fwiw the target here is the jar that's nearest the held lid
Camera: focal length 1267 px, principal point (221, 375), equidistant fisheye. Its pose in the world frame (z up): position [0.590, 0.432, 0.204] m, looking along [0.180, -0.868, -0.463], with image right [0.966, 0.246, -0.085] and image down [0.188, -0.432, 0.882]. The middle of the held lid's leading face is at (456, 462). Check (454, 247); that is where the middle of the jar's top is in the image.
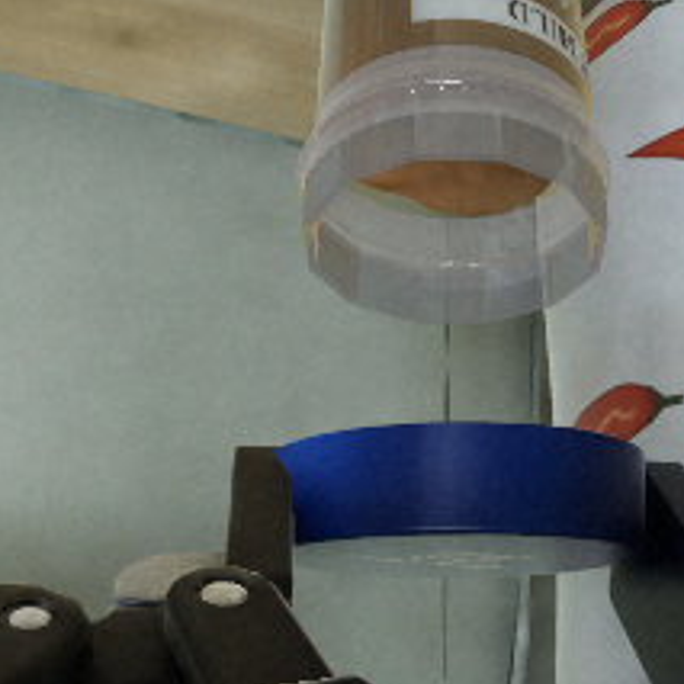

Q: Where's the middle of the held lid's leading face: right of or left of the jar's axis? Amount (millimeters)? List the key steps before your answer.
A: Leading end at (456, 462), jar at (454, 247)
Gap along the axis ≈ 32.6 mm
Pushed straight on, it lands at (455, 257)
Its miss has a component of 1.1 px right
Scale that way ≈ 6.91 px/mm
Offset = 1.1 / 6.91 = 0.2 mm
Final answer: right, 0.2 mm

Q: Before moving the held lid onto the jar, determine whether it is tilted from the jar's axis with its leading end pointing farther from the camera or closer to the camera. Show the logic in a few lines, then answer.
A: Leading end at (456, 462)
10 mm back along its center line: (457, 537)
If it were straight, that would be at (455, 533)
The difference has a component of 6.2 px farther from the camera
At about 2.74 px/mm, that's 6.2 / 2.74 = 2.3 mm
Its tail end leans asin(2.3 / 10) = 13° that way, so its leading end points closer to the camera
Final answer: closer

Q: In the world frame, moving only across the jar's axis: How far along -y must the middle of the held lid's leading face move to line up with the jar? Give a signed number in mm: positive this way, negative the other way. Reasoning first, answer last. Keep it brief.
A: Move right ≈ -0.2 mm, along [0.92, 0.40, 0.00]
Move farther from the camera ≈ -2.5 mm, along [0.40, -0.92, 0.00]
y: -0.2 × 0.4 + -2.5 × -0.92 = 2.2 mm
Final answer: -2.2

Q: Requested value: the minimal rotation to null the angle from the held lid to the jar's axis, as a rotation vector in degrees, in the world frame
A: [-12, -6, 0]

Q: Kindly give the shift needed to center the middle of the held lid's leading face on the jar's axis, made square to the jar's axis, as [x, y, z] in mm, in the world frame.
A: [-1.2, 2.2, 0.0]

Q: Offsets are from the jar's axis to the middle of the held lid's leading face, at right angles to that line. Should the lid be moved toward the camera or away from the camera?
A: toward the camera

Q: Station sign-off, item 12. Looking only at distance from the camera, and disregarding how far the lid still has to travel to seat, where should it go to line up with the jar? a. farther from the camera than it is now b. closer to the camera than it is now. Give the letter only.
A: b

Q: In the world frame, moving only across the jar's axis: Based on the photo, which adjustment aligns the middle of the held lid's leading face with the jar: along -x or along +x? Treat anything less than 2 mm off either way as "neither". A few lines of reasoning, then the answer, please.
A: Move right ≈ -0.2 mm, along [0.92, 0.40, 0.00]
Move farther from the camera ≈ -2.5 mm, along [0.40, -0.92, 0.00]
x: -0.2 × 0.92 + -2.5 × 0.4 = -1.2 mm
Final answer: neither

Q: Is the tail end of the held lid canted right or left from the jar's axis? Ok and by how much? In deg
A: right, 1°
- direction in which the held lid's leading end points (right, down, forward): [0.03, -0.97, 0.26]
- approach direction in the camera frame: [0.09, -0.88, 0.46]
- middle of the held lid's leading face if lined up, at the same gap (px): (455, 455)
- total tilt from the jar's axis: 13°
